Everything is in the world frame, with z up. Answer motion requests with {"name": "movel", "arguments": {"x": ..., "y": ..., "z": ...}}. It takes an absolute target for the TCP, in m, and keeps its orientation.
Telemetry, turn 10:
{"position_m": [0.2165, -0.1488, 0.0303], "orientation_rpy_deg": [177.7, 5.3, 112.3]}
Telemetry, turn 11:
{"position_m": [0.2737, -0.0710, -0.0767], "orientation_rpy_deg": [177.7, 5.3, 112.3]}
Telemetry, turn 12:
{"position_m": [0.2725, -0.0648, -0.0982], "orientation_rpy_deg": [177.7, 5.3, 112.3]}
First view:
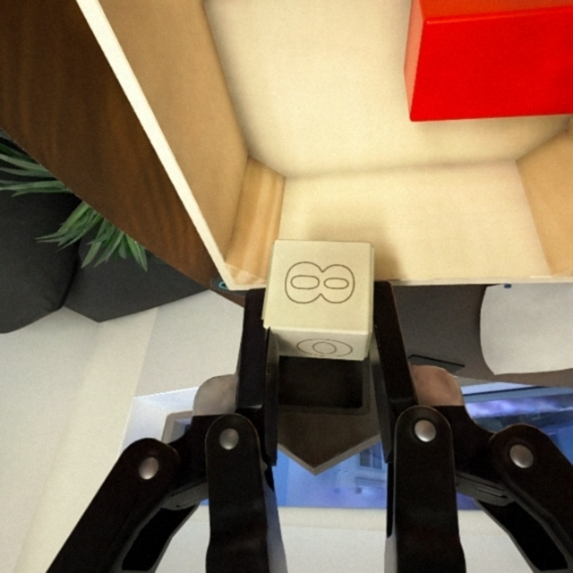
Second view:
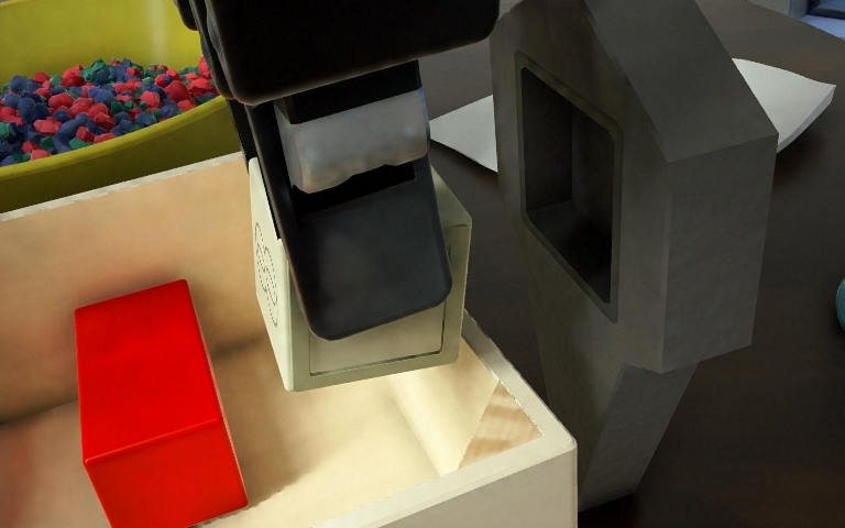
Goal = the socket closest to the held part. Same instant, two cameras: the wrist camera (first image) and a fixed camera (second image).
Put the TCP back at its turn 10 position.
{"name": "movel", "arguments": {"x": 0.2165, "y": -0.1488, "z": 0.0303}}
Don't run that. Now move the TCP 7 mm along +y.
{"name": "movel", "arguments": {"x": 0.2725, "y": -0.0578, "z": -0.0982}}
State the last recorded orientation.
[177.7, 5.3, 112.3]
